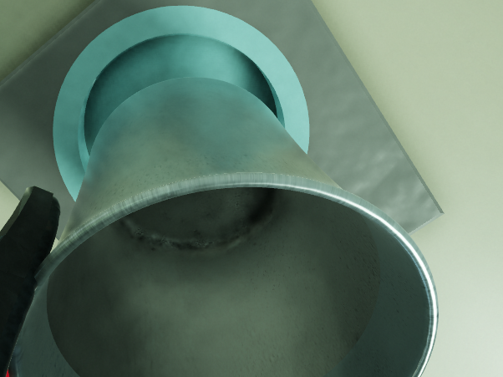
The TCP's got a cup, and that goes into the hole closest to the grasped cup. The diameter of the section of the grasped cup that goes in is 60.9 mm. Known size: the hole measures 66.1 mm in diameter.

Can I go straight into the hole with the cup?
No. Swing the cup's rear end 2° left and 9° closer to the camera, pivoting on its leading end. Move the cup 5.6 mm closer to the camera. Then push it straight in.
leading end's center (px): [189, 170]
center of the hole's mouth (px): [182, 142]
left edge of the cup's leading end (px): [95, 181]
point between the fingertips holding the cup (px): [211, 287]
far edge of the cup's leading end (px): [196, 247]
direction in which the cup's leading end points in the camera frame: [-0.10, -0.52, 0.85]
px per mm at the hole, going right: 3.1
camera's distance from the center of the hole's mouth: 17.5 cm
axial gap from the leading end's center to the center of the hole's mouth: 11.8 mm
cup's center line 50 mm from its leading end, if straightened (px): [198, 242]
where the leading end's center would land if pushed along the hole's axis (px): [188, 158]
